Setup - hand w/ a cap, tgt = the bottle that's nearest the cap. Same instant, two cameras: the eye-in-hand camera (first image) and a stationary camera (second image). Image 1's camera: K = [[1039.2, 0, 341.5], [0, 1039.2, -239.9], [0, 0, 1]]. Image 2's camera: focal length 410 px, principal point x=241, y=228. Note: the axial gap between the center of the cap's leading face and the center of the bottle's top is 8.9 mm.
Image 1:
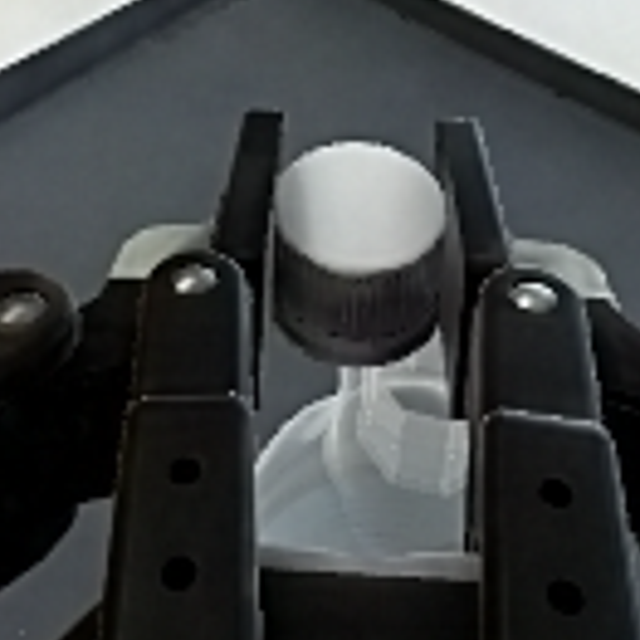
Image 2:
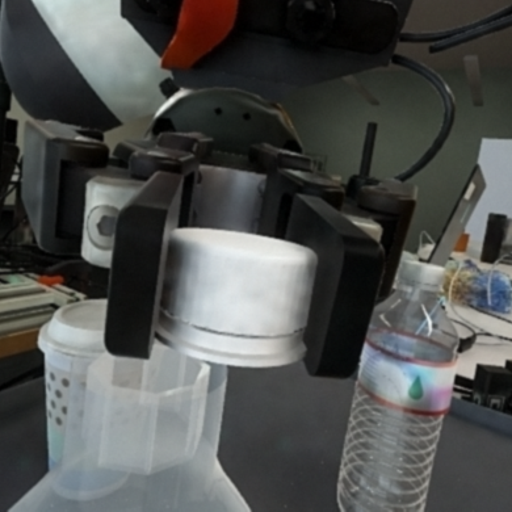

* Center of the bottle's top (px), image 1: x=435, y=362
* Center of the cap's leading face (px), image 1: x=353, y=288
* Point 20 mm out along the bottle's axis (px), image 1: x=448, y=255
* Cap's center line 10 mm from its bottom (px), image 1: x=357, y=235
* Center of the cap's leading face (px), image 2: x=229, y=333
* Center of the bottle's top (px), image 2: x=151, y=366
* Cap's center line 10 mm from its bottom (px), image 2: x=237, y=277
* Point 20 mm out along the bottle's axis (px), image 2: x=164, y=258
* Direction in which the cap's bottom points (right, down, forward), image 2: [-0.15, 0.98, 0.09]
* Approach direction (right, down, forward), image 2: [-0.13, 0.99, 0.10]
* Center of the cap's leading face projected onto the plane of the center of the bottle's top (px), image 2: x=222, y=382
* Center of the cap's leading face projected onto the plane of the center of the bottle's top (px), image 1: x=349, y=334
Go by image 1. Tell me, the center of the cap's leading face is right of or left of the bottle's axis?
Left
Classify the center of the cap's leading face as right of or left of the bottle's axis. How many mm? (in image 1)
13.1 mm left
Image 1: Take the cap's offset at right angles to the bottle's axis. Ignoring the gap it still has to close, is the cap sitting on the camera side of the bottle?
No
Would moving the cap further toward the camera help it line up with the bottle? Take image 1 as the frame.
Yes
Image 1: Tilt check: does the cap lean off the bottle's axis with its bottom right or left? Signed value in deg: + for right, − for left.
1
